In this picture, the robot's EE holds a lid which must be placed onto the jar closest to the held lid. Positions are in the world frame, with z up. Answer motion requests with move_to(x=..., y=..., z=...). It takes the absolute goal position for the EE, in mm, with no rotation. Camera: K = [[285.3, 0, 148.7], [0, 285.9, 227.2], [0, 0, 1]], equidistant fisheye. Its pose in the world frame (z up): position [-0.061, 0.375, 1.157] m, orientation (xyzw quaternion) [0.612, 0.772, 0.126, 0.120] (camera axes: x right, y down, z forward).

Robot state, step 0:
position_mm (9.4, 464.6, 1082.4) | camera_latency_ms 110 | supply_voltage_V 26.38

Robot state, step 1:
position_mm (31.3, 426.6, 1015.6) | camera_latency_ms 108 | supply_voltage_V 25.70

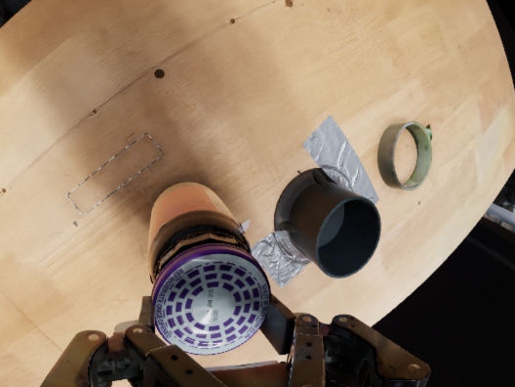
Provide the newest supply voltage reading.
25.70 V

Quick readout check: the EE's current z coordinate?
1015.6 mm

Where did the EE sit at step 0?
(9.4, 464.6, 1082.4)
